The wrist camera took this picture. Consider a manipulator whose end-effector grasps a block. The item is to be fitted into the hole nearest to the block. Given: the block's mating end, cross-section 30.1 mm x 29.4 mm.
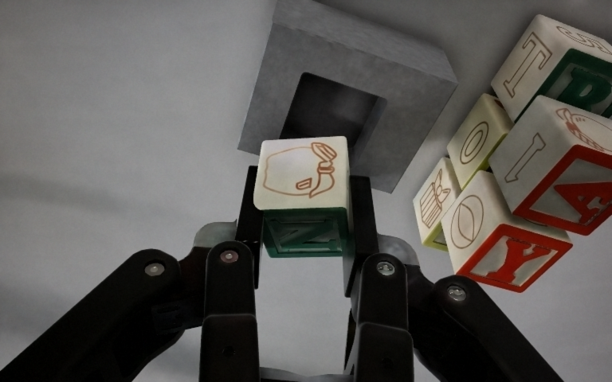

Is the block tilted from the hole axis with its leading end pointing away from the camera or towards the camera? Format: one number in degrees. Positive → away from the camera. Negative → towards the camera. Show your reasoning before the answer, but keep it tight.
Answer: If it were straight, the block would be seen about 37° from end-on
It's seen about 50° from end-on
Its tail end leans 50 - 37 = 13° away from the camera, so its leading end points towards the camera
Answer: -13
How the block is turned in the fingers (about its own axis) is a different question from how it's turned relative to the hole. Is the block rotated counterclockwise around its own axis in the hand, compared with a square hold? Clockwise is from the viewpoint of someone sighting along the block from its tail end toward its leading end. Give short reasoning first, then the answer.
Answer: Across its leading end, its midline runs from [270, 167] to [349, 163]
Square in the fingers, that would run from [269, 161] to [348, 169]
So it's rolled about 13° counterclockwise
Answer: yes
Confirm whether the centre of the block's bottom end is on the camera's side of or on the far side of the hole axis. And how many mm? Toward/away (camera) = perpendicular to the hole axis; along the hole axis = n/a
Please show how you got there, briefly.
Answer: Leading end at [309, 165], hole at [330, 123]
Gap along the axis ≈ 7.5 mm
Pushed straight in, it lands at [309, 153]
Its miss has a component of 30.2 px away from the camera
Scale that way ≈ 2.25 px/mm
Offset = 30.2 / 2.25 = 13.4 mm
Answer: far side, 13.4 mm
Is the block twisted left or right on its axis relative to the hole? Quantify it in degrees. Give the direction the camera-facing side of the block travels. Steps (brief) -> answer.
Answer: Across its leading end, its midline runs from [270, 167] to [349, 163]
Matched to the hole, that would run from [270, 155] to [346, 174]
So it's rolled about 26° left
Answer: left, 26°
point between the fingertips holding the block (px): [306, 192]
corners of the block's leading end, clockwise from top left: [261, 139], [346, 134], [351, 188], [277, 191]
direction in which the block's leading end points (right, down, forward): [0.05, -0.80, 0.60]
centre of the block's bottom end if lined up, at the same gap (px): [330, 135]
